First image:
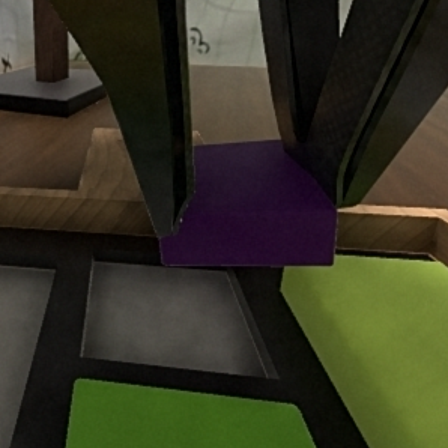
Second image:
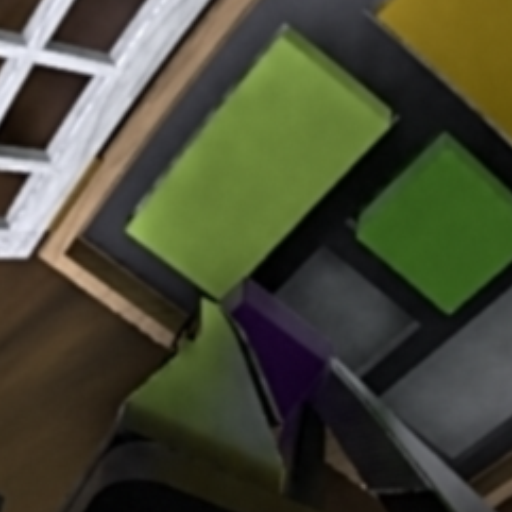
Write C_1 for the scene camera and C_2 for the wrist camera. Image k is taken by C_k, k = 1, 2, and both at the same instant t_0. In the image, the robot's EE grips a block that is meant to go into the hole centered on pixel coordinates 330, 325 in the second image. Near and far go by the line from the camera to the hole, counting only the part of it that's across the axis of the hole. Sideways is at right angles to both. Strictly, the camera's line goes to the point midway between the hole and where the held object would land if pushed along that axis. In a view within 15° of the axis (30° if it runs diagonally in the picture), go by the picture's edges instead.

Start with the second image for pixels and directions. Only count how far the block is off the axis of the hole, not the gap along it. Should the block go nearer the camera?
Yes

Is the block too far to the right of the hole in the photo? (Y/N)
N

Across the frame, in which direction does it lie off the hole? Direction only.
left

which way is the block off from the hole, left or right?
left

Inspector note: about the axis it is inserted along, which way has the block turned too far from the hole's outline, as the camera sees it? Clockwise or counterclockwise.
clockwise

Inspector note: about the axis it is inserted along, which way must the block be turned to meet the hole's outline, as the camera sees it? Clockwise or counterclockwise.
counterclockwise

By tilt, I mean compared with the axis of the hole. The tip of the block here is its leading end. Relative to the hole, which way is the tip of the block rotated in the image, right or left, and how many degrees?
Left, 11 degrees

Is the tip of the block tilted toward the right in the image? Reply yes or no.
no
